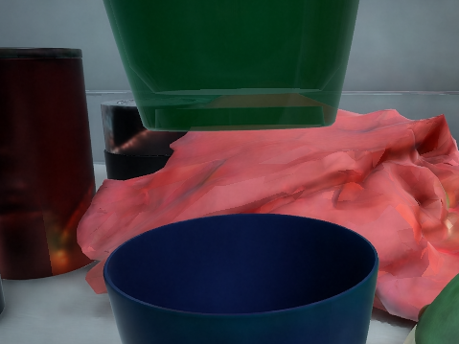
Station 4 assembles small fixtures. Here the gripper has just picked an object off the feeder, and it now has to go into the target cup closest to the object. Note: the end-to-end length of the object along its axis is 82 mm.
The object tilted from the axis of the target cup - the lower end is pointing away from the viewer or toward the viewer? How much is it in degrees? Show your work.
If it were straight, the object would be seen about 83° from end-on
It's seen about 88° from end-on
Its top leans 88 - 83 = 5° away from the viewer, so its lower end points toward the viewer
Final answer: toward, 5 deg

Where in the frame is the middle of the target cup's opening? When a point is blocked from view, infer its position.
(245, 254)

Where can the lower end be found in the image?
(241, 127)

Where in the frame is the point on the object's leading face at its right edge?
(334, 125)

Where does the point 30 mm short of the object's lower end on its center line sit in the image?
(236, 8)

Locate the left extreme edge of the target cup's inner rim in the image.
(112, 261)

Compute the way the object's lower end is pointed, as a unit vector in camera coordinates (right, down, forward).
[0.02, 0.97, 0.23]

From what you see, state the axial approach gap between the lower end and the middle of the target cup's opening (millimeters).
37.0 mm

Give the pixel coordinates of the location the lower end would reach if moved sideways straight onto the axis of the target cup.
(239, 127)

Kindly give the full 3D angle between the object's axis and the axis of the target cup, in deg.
5 deg
